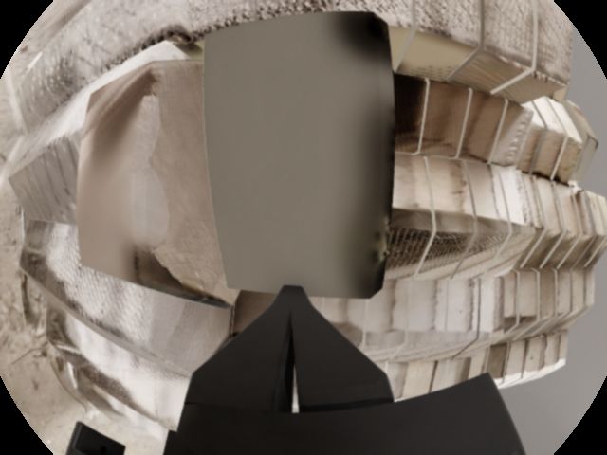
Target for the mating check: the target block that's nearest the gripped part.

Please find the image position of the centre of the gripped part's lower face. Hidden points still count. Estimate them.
(273, 153)
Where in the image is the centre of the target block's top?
(232, 180)
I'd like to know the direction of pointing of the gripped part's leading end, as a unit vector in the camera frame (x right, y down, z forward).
[-0.99, -0.02, 0.16]
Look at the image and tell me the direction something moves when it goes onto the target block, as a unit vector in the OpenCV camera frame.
[-0.99, -0.05, 0.15]
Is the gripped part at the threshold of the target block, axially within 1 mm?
no
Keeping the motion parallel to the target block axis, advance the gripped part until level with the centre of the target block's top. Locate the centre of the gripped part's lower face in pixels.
(235, 154)
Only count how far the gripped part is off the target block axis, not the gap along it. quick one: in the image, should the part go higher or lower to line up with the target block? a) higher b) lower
b
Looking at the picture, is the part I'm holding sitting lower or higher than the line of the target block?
higher
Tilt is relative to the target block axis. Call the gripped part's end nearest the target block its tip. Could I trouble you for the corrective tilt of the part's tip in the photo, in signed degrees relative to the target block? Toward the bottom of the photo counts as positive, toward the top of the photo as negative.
-2°
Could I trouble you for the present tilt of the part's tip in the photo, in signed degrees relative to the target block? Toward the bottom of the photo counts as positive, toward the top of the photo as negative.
+2°
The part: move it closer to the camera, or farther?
Closer
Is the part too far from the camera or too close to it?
Too far from the camera, by 6 mm.
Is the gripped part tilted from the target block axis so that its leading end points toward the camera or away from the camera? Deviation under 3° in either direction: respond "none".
none
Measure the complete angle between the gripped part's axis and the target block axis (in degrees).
2°
